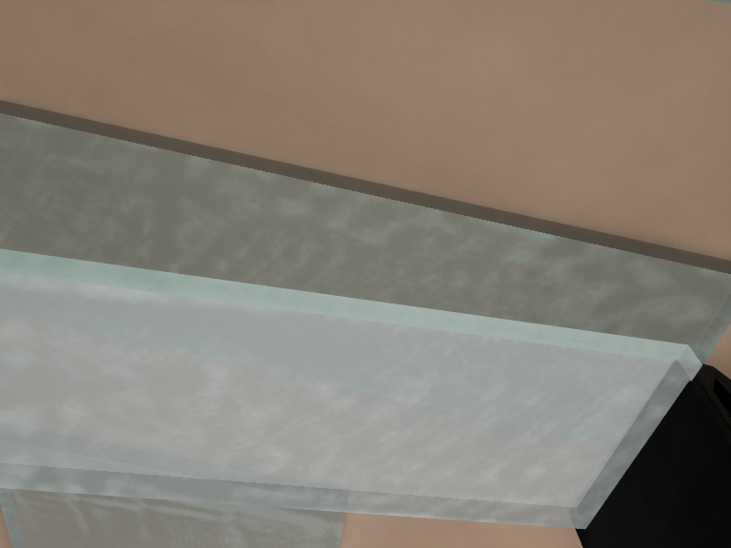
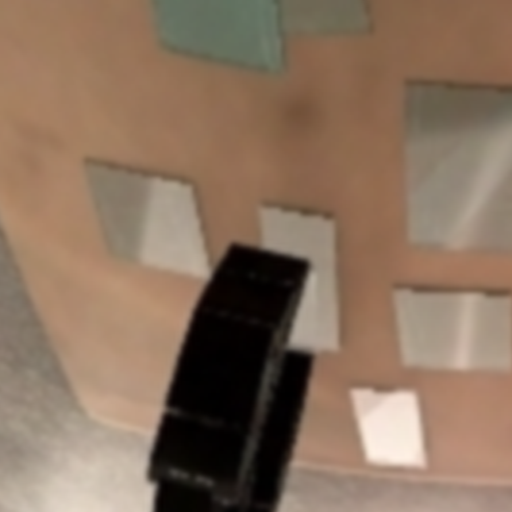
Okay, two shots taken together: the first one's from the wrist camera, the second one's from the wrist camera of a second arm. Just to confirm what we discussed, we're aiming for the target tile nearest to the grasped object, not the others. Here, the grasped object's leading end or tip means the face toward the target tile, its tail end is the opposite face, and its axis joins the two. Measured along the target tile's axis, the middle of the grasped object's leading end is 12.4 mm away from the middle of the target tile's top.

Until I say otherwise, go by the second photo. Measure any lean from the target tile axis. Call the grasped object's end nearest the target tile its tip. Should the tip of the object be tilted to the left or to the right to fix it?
The tip should be tilted to the right.

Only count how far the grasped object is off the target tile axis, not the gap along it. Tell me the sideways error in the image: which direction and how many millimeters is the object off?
Left, 4.3 mm

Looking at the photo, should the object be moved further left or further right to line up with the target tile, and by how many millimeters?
Further right, 4.3 mm

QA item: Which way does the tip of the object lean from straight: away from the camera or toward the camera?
The tip leans 12° toward the camera.

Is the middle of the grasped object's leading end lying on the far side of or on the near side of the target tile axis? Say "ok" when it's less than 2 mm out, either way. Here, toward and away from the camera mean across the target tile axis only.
ok

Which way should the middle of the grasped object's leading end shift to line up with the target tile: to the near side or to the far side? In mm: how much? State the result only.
Far side, 0.2 mm

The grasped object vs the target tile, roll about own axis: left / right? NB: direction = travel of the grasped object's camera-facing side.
Right

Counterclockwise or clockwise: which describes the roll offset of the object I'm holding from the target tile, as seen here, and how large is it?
Clockwise, 4°.
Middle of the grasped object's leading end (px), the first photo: [285, 396]
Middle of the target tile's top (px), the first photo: [325, 294]
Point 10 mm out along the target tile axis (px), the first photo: [307, 353]
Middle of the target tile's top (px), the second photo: [301, 285]
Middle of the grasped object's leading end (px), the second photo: [282, 303]
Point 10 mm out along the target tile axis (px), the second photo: [294, 303]
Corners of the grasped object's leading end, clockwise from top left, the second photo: [238, 248], [317, 264], [320, 348], [253, 335]
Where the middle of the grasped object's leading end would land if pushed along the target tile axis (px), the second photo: [290, 281]
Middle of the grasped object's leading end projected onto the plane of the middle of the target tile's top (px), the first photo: [309, 320]
